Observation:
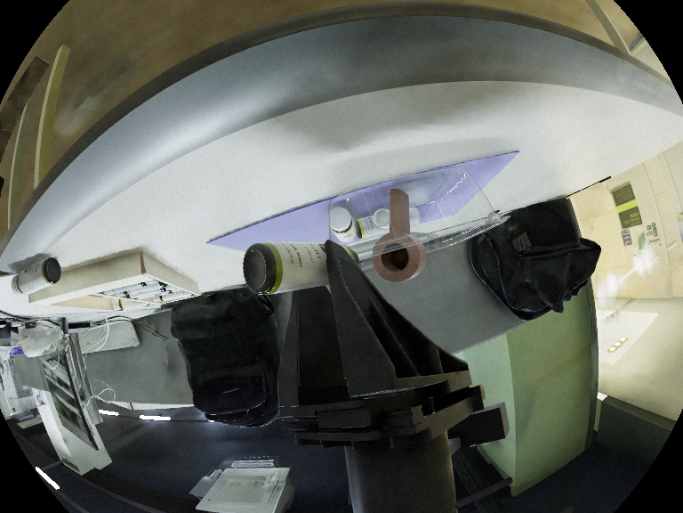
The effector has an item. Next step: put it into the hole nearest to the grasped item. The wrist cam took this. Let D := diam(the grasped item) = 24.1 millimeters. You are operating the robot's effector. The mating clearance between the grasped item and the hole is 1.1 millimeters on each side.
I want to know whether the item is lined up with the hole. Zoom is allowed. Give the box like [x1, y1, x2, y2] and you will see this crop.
[260, 130, 480, 350]
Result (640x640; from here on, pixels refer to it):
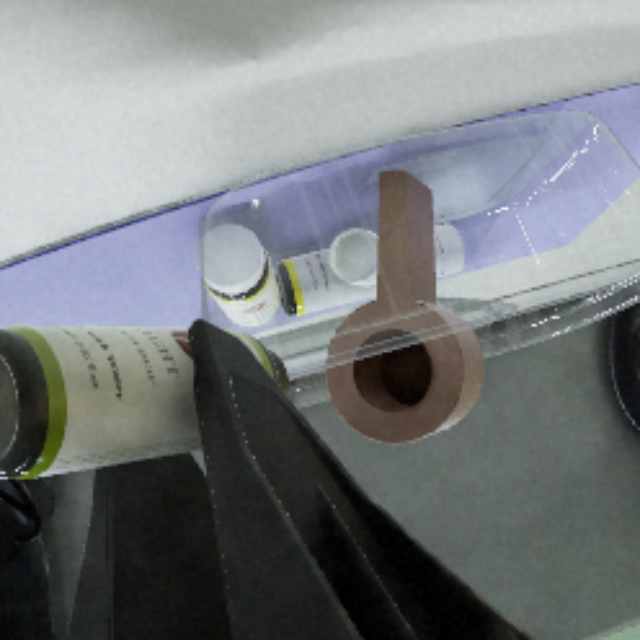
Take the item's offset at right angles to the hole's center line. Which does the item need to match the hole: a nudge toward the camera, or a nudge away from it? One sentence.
It needs a nudge toward the camera.
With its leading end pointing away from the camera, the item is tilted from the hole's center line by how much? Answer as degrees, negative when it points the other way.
-7
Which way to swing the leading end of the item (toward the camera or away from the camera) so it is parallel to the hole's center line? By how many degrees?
away, 7°
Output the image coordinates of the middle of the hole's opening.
x=392, y=370
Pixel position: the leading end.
x=258, y=383
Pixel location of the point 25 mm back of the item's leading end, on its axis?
x=182, y=389
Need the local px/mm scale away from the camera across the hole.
3.0
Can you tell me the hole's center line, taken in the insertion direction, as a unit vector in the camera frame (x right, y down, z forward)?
[0.50, -0.02, 0.87]
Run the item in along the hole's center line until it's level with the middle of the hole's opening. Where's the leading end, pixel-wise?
x=378, y=373
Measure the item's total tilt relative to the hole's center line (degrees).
7°
